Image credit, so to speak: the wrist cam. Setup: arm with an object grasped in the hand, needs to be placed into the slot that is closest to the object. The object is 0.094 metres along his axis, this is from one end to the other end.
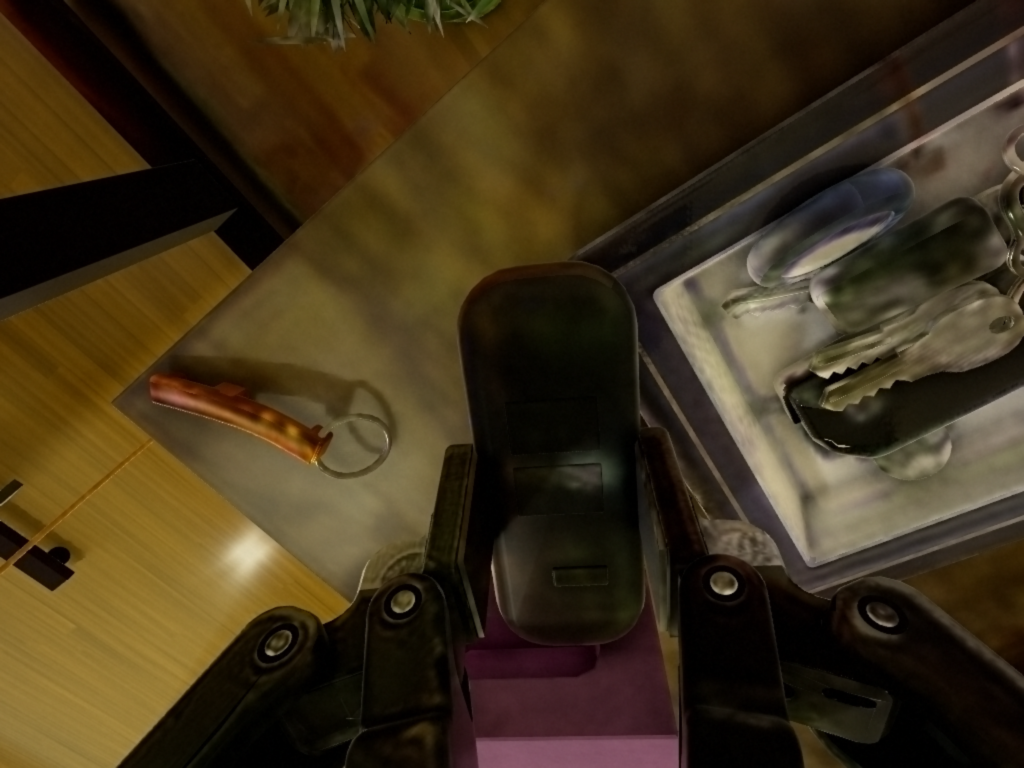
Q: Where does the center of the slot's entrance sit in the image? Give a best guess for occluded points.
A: [518, 645]

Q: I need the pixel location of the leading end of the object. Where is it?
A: [573, 634]

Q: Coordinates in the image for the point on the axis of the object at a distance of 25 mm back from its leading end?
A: [566, 554]

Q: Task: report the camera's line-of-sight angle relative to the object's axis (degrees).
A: 44

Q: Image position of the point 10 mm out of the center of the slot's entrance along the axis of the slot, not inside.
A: [513, 618]

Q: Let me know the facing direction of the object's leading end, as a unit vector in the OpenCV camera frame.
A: [0.11, 0.93, 0.36]

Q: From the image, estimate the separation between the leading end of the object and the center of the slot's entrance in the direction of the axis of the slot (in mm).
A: 2.4

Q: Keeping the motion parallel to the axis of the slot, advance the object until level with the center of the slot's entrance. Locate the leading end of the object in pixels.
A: [574, 640]

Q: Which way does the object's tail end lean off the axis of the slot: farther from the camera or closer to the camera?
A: Farther

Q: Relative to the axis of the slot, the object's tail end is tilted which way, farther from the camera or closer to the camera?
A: Farther

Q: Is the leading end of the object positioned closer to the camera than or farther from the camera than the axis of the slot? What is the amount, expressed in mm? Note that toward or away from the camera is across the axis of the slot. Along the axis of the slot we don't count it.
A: 1.3 mm closer

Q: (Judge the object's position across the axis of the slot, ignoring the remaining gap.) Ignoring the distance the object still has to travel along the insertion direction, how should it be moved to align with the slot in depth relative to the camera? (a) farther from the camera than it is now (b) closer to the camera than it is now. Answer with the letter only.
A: a

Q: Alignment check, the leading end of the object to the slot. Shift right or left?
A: Left
